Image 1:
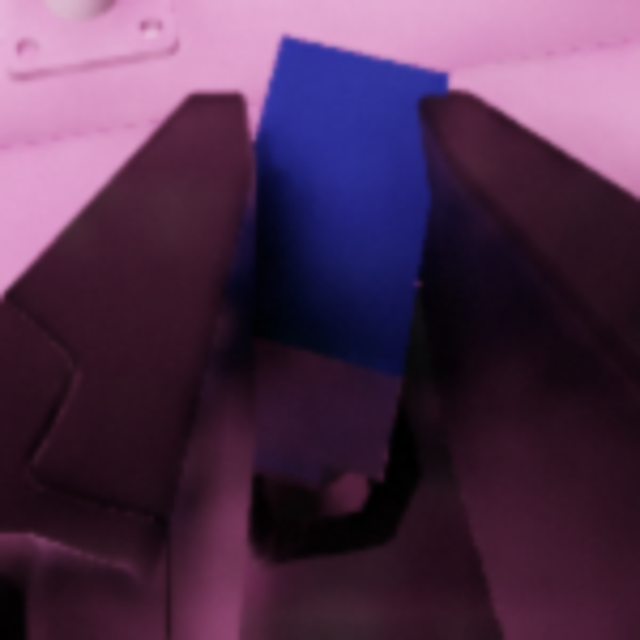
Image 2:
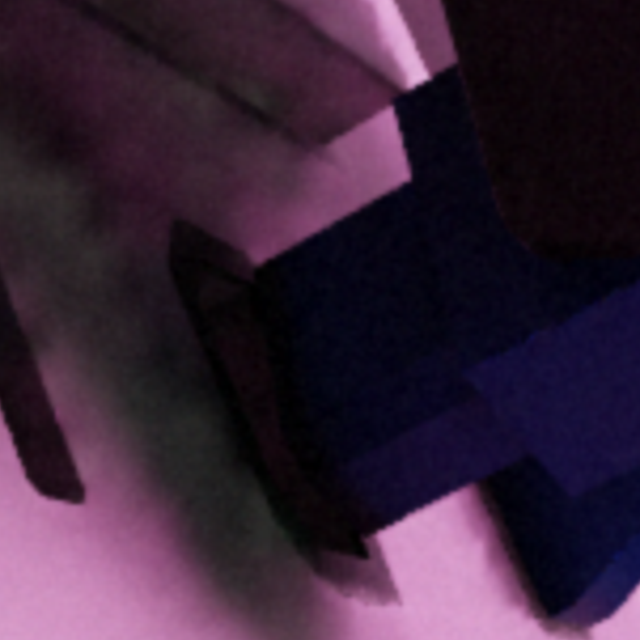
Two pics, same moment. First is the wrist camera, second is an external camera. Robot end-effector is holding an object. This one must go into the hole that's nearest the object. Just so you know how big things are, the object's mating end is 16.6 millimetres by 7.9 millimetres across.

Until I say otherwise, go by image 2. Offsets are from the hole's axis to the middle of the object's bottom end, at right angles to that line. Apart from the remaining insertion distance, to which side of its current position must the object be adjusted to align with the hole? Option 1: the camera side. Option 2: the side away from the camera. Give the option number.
2

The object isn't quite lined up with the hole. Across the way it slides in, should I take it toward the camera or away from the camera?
away
